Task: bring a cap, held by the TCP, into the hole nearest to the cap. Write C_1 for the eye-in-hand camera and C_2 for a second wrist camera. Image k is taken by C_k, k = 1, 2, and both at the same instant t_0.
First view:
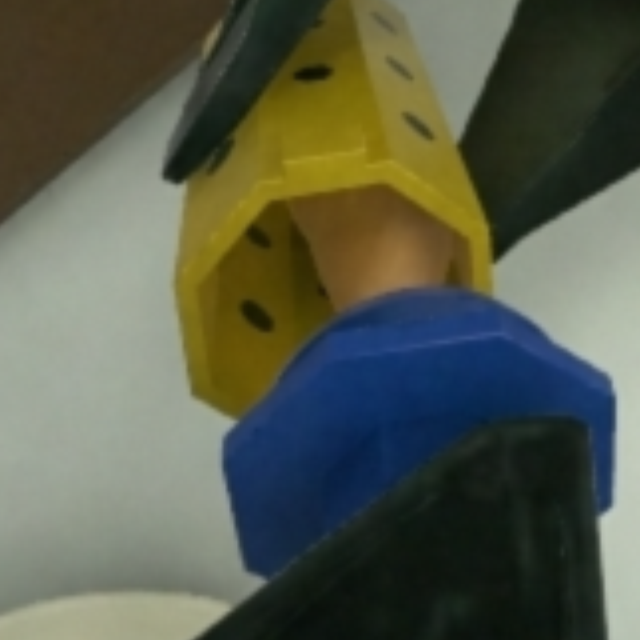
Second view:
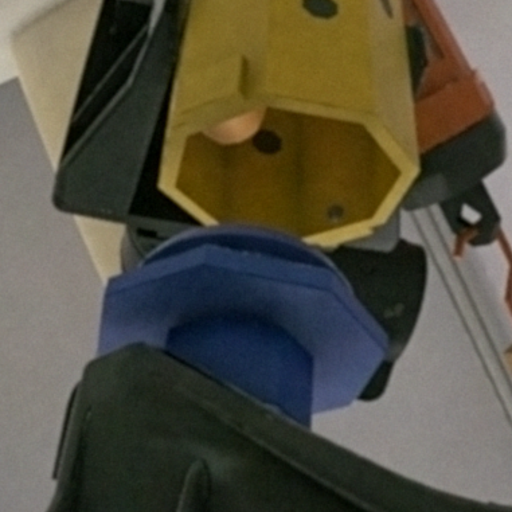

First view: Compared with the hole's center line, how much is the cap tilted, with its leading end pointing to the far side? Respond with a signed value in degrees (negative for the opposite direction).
-10
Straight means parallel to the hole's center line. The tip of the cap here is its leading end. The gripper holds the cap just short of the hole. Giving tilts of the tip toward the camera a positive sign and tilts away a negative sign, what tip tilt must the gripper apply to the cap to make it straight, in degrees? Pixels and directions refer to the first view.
-10°
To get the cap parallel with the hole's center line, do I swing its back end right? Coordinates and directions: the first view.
yes
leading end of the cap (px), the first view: (417, 385)
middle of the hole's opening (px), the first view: (341, 312)
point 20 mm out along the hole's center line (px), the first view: (353, 403)
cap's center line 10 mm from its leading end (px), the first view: (424, 450)
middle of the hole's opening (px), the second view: (286, 180)
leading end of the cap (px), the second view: (244, 287)
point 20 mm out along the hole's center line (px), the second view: (283, 275)
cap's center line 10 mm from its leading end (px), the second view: (239, 333)
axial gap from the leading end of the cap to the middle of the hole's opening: 20.0 mm
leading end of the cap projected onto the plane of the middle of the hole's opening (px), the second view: (250, 194)
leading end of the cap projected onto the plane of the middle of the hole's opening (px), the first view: (398, 297)
